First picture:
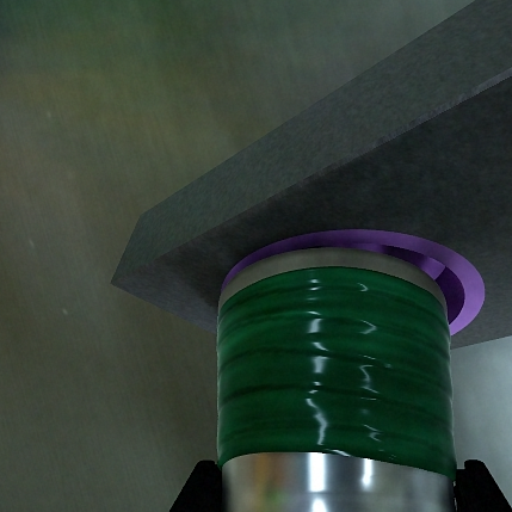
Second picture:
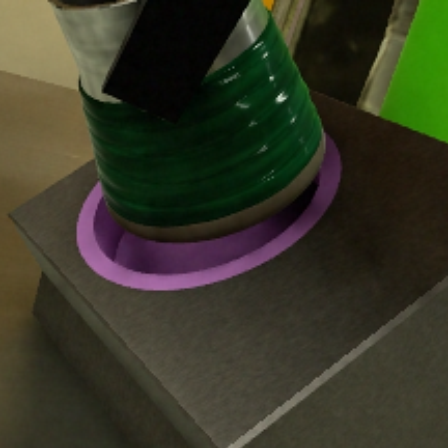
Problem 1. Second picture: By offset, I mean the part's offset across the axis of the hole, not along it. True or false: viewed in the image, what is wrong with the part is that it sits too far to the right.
True
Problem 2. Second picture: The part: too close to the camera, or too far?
Too far
